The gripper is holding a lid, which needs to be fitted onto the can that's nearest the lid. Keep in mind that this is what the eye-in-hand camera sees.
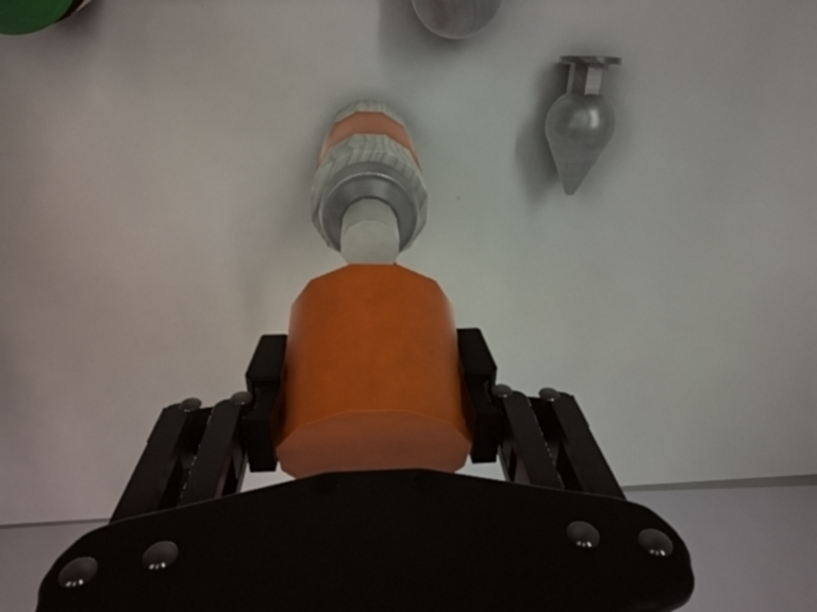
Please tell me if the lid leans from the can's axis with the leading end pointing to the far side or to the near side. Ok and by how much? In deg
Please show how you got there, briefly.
Leading end at (372, 318)
30 mm back along its center line: (374, 418)
If it were straight, that would be at (374, 390)
The difference has a component of 33.1 px to the far side
At about 3.38 px/mm, that's 33.1 / 3.38 = 9.8 mm
Its tail end leans asin(9.8 / 30) = 19° that way, so its leading end points to the near side
=> Near side, 19°

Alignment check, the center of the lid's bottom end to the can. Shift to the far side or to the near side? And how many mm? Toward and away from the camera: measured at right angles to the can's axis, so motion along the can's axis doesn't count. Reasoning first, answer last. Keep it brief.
Leading end at (372, 318), can at (370, 248)
Gap along the axis ≈ 30.2 mm
Pushed straight on, it lands at (371, 267)
Its miss has a component of 19.4 px to the far side
Scale that way ≈ 2.89 px/mm
Offset = 19.4 / 2.89 = 6.7 mm
=> Near side, 6.7 mm

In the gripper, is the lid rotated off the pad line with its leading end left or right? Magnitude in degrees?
0°

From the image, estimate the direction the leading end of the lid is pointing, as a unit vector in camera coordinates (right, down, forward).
[-0.05, -0.76, 0.64]
